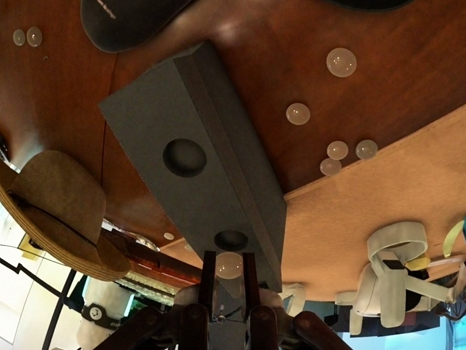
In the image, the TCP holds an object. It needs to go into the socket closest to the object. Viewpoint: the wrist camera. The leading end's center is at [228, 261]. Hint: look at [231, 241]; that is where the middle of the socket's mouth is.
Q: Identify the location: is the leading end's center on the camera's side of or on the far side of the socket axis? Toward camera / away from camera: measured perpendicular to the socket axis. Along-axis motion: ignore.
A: Far side
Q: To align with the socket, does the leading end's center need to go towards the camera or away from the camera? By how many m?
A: 0.0040 m towards
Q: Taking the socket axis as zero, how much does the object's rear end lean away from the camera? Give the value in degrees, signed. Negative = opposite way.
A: -15
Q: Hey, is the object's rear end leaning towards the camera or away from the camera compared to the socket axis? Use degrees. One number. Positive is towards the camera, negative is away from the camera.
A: +15
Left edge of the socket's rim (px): [213, 239]
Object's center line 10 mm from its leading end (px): [228, 272]
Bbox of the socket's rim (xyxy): [213, 230, 248, 251]
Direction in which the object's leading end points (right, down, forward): [0.01, -0.35, 0.93]
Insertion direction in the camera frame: [0.09, -0.57, 0.81]
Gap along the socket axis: 0.0129 m
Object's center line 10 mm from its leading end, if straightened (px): [227, 275]
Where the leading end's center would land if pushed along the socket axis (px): [230, 245]
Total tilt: 15 degrees
